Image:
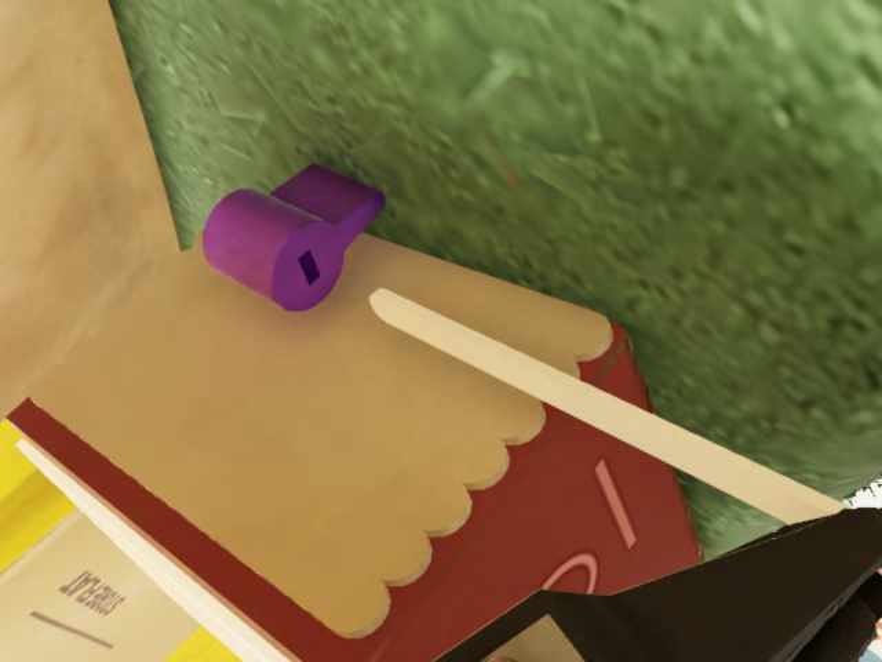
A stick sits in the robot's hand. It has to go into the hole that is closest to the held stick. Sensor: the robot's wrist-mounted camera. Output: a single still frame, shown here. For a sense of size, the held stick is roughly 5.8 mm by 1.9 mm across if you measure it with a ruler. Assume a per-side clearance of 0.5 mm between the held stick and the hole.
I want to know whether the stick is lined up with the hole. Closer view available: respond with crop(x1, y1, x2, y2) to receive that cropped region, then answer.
crop(230, 120, 540, 430)
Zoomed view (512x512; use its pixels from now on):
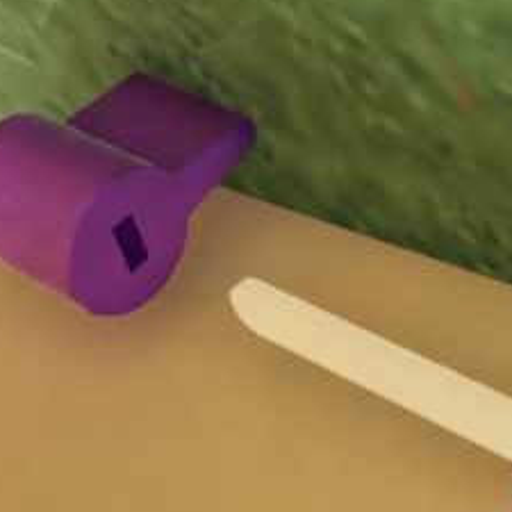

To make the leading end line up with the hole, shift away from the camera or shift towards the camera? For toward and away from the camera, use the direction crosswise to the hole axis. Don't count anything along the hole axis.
Away

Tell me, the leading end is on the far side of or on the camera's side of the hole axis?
Camera's side

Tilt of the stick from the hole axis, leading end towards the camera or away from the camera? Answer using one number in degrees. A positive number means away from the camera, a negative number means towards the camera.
7

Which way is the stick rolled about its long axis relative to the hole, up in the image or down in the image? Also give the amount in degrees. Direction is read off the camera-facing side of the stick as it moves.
Up, 3°

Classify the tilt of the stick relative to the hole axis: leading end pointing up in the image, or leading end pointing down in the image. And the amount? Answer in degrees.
Down, 1°
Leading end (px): (238, 297)
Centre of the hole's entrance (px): (130, 243)
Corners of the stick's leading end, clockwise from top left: (224, 283), (238, 273), (251, 310), (238, 321)
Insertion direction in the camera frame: [-0.74, -0.38, 0.55]
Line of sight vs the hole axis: 48°
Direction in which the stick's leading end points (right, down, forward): [-0.69, -0.33, 0.64]
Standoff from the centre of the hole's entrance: 19 mm
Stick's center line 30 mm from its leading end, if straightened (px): (472, 416)
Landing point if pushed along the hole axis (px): (111, 232)
